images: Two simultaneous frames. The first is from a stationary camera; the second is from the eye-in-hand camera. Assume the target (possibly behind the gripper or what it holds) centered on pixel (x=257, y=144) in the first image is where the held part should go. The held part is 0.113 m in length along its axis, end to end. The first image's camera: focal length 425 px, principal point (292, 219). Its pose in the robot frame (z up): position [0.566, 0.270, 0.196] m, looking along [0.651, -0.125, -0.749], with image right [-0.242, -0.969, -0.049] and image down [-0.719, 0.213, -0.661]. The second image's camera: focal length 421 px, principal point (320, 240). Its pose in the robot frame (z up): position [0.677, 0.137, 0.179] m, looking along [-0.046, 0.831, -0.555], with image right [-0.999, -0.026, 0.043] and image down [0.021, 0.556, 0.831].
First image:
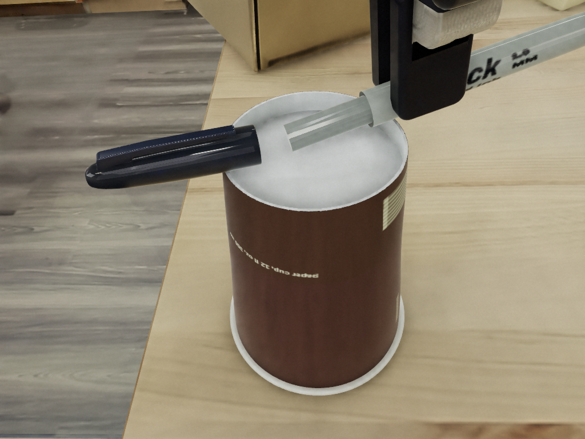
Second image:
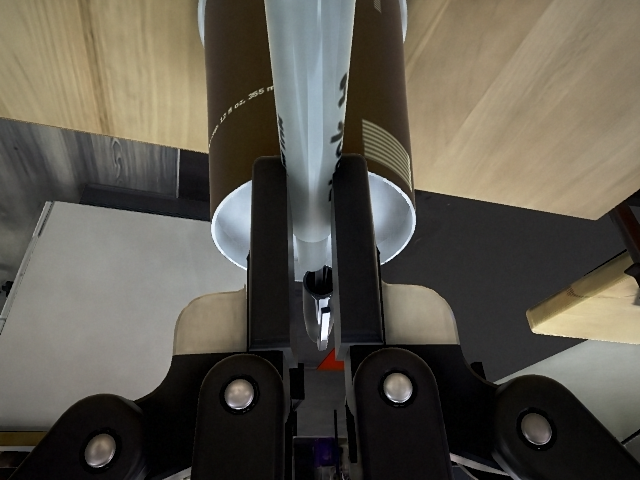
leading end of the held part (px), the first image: (287, 138)
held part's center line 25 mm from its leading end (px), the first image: (361, 111)
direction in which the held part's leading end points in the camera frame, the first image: [-0.94, 0.35, 0.00]
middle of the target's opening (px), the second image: (321, 280)
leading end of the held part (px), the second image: (312, 258)
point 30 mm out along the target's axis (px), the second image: (325, 227)
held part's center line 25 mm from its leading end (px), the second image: (311, 223)
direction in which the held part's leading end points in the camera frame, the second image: [-0.01, 0.39, 0.92]
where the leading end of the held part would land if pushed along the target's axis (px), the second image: (311, 274)
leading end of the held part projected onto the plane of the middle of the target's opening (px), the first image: (256, 144)

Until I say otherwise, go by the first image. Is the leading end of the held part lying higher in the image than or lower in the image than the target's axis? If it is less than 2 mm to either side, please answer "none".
none

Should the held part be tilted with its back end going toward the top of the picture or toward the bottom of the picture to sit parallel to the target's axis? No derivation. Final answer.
down

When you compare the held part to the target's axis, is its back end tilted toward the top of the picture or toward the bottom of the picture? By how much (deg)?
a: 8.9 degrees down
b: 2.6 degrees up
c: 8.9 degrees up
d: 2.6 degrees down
c

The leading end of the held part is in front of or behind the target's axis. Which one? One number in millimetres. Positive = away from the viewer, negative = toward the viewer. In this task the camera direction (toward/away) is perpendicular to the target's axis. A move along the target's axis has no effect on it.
4.1

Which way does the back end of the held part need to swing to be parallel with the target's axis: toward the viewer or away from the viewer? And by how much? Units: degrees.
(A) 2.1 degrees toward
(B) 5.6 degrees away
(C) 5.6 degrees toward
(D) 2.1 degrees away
B

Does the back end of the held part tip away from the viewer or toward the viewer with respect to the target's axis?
toward

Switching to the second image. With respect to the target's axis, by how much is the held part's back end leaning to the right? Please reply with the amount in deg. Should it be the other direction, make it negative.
-0.3
